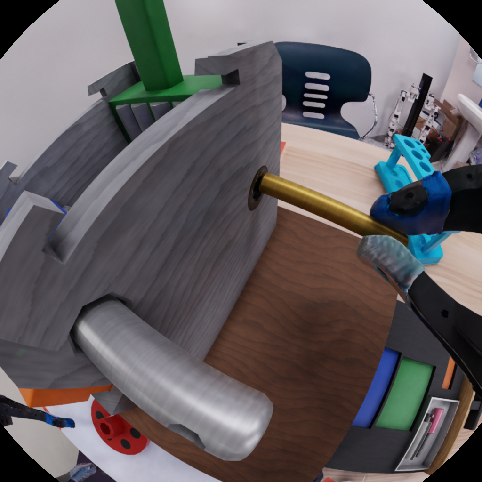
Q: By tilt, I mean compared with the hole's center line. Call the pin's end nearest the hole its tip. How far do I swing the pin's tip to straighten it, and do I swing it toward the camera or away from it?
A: 3°, away from the camera
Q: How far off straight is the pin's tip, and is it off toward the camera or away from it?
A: 3°, toward the camera
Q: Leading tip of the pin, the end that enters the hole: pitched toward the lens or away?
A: Toward the lens
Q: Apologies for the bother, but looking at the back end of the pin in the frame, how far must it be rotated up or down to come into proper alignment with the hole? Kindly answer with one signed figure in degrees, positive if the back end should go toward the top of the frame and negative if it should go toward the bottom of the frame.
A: +2°
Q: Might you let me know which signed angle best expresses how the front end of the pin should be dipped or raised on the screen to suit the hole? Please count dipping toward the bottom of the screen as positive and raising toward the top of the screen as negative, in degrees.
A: +2°
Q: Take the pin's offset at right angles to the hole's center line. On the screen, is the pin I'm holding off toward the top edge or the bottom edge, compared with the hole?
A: top
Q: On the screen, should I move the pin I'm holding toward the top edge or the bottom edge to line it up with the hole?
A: bottom
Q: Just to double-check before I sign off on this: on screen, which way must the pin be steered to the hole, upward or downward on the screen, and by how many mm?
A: Downward, 2.8 mm
